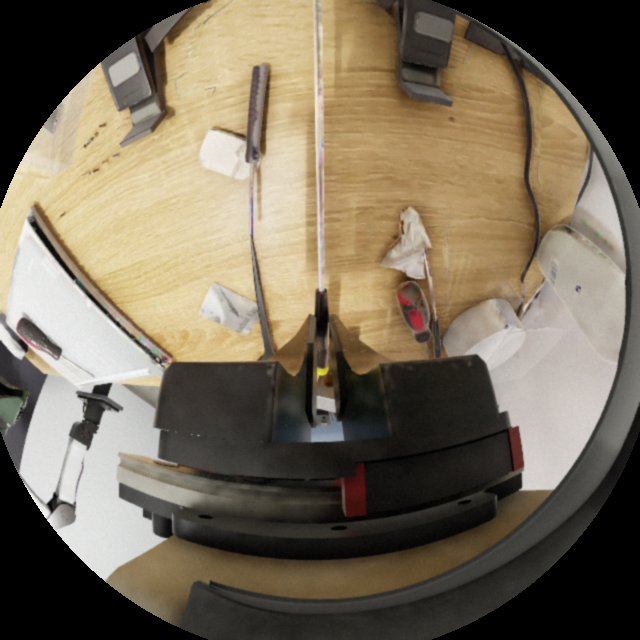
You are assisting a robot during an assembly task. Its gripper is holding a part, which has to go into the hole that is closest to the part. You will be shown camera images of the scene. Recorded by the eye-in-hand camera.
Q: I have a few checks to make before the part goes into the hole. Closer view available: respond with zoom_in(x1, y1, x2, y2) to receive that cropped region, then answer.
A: zoom_in(270, 320, 370, 420)
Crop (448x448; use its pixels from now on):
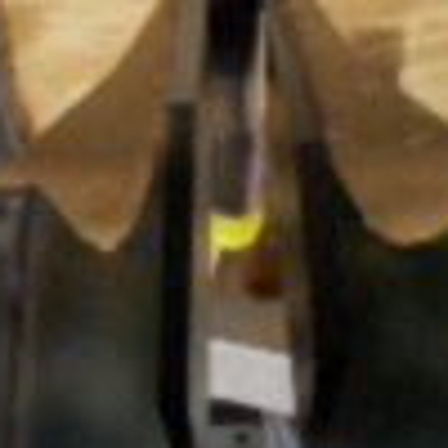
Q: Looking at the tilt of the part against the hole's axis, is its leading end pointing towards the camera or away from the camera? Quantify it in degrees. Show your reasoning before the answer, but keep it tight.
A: If it were straight, the part would be seen about 29° from end-on
It's seen about 30° from end-on
Its back end leans 30 - 29 = 1° away from the camera, so its leading end points towards the camera
=> 1° towards
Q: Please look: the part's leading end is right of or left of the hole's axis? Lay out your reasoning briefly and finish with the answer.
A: Leading end at [233, 228], hole at [267, 271]
Gap along the axis ≈ 6.2 mm
Pushed straight in, it lands at [234, 244]
Its miss has a component of 33.3 px left
Scale that way ≈ 5.33 px/mm
Offset = 33.3 / 5.33 = 6.2 mm
=> left
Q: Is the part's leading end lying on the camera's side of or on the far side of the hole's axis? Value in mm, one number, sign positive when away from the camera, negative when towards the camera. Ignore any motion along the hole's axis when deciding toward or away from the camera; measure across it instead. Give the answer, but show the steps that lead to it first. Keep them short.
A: Leading end at [233, 228], hole at [267, 271]
Gap along the axis ≈ 6.2 mm
Pushed straight in, it lands at [234, 244]
Its miss has a component of 27.8 px away from the camera
Scale that way ≈ 4.67 px/mm
Offset = 27.8 / 4.67 = 6.0 mm
=> 6.0
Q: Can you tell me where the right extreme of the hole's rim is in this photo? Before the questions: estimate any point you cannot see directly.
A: [299, 270]
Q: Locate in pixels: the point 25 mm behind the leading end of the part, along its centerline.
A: [232, 152]
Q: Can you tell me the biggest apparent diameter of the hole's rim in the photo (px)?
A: 63
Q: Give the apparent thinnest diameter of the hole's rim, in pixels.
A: 55
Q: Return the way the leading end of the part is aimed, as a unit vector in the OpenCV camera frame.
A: [0.01, 0.67, 0.74]
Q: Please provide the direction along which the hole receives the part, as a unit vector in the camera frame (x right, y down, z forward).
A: [0.03, 0.67, 0.74]
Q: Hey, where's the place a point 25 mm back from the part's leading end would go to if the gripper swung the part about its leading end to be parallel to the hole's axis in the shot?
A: [230, 153]
